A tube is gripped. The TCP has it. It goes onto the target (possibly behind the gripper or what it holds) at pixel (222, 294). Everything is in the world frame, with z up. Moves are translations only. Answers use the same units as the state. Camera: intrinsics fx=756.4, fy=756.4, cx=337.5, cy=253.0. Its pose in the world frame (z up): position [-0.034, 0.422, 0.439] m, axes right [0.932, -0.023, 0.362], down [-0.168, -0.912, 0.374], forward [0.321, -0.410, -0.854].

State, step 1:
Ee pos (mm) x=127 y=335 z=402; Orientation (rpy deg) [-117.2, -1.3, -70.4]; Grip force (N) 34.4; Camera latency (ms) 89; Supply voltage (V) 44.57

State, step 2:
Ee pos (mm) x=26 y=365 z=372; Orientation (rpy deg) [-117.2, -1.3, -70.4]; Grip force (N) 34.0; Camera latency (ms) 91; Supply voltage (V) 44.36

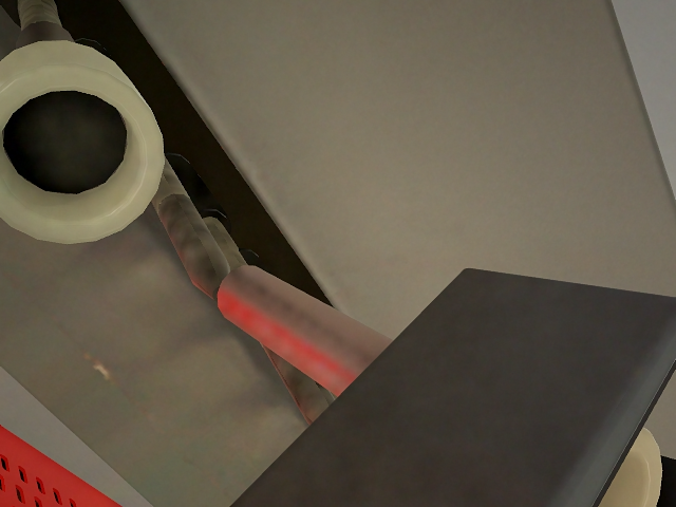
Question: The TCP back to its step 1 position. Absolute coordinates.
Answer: x=127 y=335 z=402
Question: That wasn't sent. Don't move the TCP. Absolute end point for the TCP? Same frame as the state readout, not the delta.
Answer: x=26 y=365 z=372
